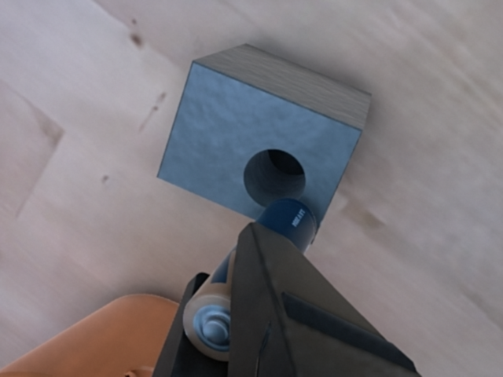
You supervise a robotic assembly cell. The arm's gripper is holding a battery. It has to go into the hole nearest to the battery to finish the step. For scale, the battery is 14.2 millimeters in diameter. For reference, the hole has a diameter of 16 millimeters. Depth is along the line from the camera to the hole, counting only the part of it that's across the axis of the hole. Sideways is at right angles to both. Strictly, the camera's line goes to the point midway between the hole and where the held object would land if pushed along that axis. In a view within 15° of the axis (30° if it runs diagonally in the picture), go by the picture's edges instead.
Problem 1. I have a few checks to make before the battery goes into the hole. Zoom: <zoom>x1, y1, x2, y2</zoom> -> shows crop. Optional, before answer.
<zoom>160, 70, 380, 290</zoom>
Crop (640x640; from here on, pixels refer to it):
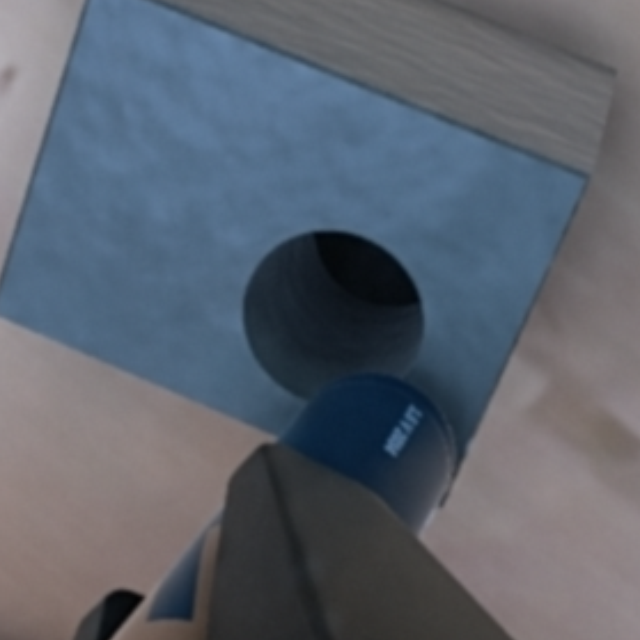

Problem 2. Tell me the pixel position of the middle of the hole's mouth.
[332, 319]

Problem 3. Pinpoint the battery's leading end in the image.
[377, 445]

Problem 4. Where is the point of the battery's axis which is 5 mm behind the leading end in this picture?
[361, 468]

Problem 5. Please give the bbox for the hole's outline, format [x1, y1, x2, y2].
[242, 230, 424, 406]

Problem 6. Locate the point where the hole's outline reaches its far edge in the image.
[291, 394]

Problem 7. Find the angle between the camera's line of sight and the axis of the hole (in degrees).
21

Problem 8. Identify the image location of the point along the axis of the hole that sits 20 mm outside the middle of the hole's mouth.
[279, 398]

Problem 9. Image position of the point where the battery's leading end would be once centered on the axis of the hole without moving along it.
[329, 324]

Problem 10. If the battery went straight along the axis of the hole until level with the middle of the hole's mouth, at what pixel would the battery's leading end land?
[379, 439]

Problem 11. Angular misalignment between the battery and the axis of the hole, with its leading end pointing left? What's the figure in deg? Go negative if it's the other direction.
-4

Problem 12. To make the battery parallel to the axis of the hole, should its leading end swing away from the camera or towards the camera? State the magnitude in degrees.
4° away

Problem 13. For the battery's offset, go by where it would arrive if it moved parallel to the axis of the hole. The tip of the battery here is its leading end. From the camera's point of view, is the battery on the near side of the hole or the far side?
The far side.

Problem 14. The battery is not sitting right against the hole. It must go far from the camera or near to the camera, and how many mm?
Near to the camera, by 7.8 mm.

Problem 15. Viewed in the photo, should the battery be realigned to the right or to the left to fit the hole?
Left

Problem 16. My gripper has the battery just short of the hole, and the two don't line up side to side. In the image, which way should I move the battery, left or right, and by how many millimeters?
Left, 8.7 mm
